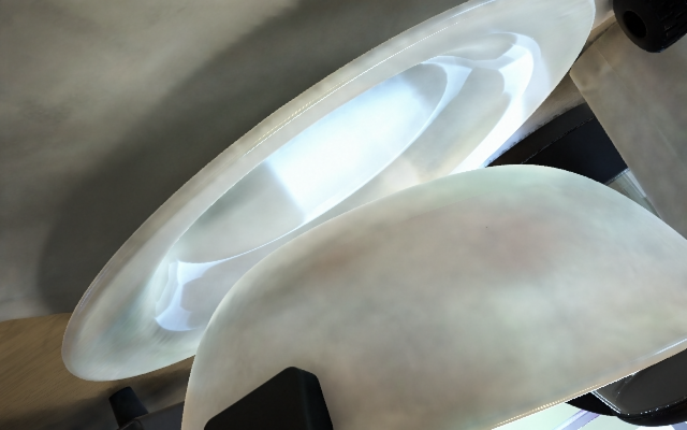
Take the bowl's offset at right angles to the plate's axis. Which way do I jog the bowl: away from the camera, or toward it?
away
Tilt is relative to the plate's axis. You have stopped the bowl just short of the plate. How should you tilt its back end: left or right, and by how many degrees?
Right, 13°
